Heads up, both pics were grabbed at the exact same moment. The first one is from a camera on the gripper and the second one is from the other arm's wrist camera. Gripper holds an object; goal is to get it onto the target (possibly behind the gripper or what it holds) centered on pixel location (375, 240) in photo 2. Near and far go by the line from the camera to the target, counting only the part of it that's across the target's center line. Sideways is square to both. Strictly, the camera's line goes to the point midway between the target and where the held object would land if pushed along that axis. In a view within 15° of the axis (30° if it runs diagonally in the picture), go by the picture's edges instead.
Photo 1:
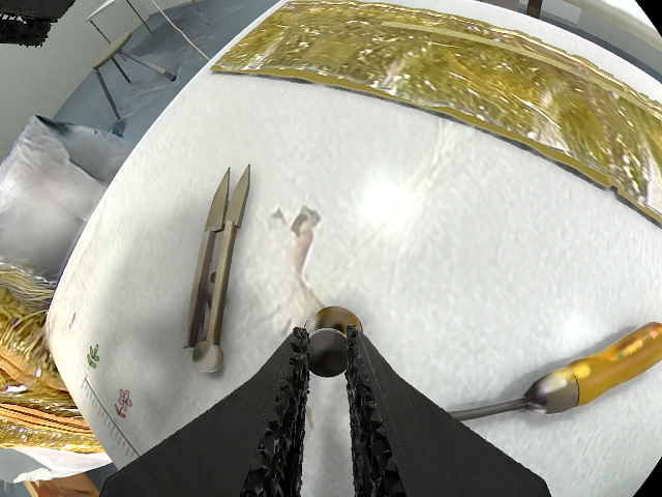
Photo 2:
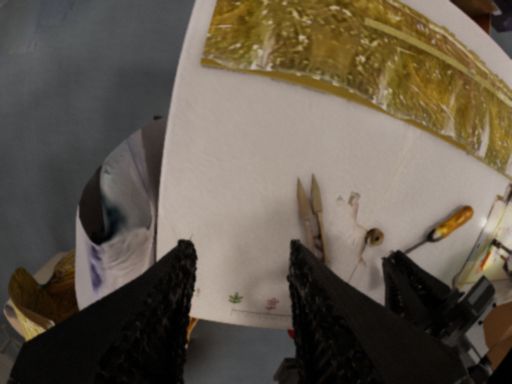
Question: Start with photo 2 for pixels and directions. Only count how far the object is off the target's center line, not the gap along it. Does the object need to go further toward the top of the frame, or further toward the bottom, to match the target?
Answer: Further toward the top
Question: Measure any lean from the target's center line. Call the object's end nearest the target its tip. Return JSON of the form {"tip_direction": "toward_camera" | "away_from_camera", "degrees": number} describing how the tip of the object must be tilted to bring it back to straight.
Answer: {"tip_direction": "away_from_camera", "degrees": 19}
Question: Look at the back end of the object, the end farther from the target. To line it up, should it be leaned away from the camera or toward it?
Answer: Toward it
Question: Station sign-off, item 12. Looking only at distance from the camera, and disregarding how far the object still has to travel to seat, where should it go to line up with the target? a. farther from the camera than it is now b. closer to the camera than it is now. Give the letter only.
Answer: b
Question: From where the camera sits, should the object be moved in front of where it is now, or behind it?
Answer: in front
